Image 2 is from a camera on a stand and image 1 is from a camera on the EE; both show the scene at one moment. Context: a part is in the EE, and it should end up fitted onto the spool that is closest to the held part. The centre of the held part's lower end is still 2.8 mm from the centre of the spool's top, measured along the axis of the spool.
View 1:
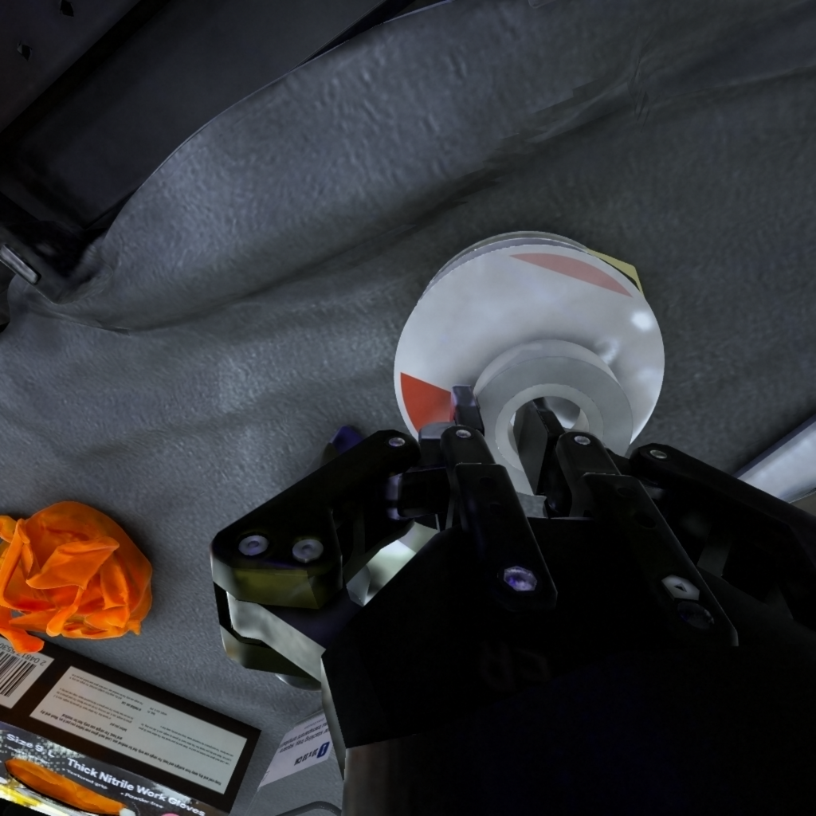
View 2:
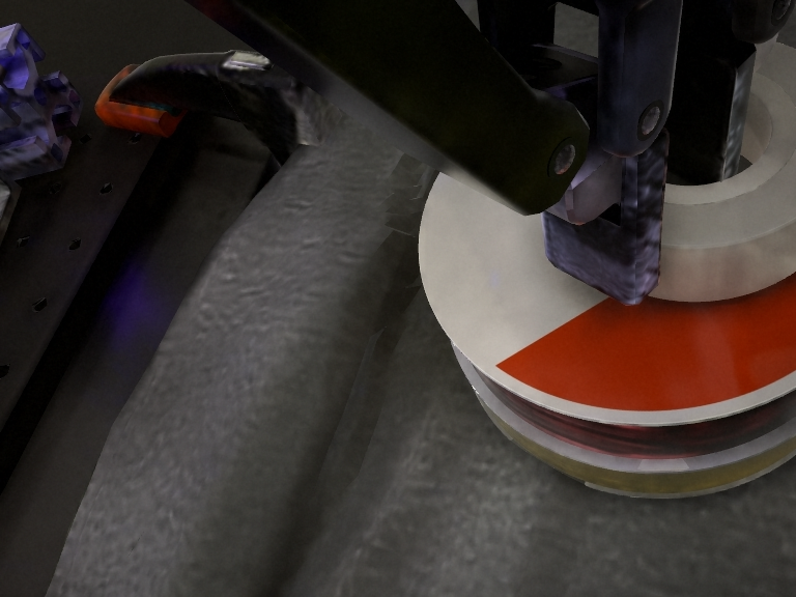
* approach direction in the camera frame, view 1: [0.14, -0.44, 0.89]
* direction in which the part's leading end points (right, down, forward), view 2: [0.31, 0.52, 0.80]

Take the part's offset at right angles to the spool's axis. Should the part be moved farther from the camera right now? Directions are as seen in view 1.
No

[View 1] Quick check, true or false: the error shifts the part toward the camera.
False

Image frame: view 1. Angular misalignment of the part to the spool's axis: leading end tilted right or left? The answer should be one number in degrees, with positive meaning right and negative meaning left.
1.0
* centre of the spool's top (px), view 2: x=635, y=211
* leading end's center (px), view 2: x=693, y=192
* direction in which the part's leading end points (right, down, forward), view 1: [0.17, -0.43, 0.89]
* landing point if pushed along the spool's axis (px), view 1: x=542, y=405
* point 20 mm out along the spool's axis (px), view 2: x=631, y=149

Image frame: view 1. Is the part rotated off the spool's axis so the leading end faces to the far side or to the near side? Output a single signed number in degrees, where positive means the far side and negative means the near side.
1.0
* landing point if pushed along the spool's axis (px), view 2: x=693, y=201
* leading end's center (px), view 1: x=543, y=408
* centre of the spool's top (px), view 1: x=522, y=383
